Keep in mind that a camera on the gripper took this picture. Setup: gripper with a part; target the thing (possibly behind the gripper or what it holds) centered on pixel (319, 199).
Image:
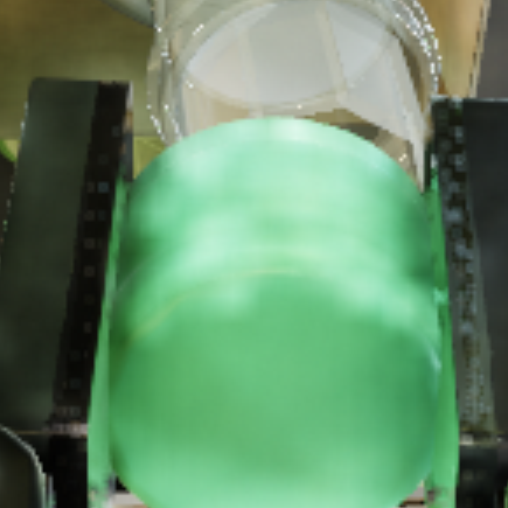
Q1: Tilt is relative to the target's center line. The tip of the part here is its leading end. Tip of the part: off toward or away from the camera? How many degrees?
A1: Away, 2°
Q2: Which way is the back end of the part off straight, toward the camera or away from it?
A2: Toward the camera, by 2°.
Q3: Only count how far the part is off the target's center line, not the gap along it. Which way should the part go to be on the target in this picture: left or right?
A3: right
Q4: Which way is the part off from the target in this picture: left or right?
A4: left
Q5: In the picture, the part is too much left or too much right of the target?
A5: Too much left
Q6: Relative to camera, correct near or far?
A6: Far
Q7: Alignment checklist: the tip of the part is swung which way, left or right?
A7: right
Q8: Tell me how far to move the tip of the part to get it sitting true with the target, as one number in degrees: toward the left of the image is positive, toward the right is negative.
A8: 6°
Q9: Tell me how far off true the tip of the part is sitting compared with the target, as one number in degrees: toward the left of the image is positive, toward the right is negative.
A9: -6°
